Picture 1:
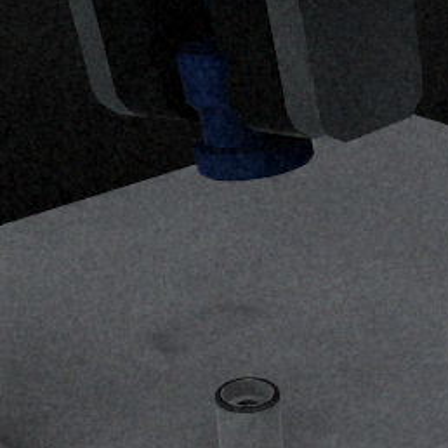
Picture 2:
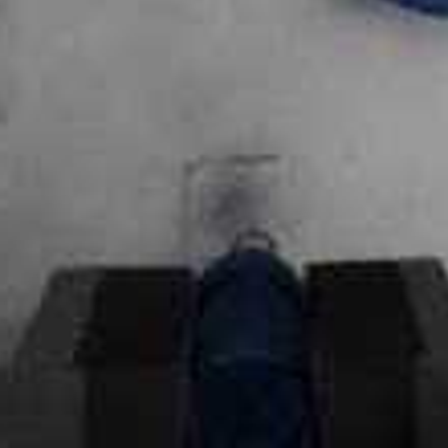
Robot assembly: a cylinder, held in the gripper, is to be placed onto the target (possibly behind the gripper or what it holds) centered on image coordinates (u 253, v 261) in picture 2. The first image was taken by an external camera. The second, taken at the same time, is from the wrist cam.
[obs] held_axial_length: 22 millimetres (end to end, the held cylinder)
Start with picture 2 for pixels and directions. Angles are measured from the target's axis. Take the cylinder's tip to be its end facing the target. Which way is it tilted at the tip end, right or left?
right
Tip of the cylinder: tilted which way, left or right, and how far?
10° to the right
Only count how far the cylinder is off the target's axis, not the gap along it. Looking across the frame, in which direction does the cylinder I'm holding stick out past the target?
To the left.
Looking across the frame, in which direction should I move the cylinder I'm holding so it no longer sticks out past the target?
To the right.
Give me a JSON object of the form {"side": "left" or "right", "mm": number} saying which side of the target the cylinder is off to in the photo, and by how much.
{"side": "left", "mm": 2.7}
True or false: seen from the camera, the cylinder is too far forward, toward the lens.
True
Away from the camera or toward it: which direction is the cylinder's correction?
Away from the camera.
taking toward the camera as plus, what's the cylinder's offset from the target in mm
+10.4 mm
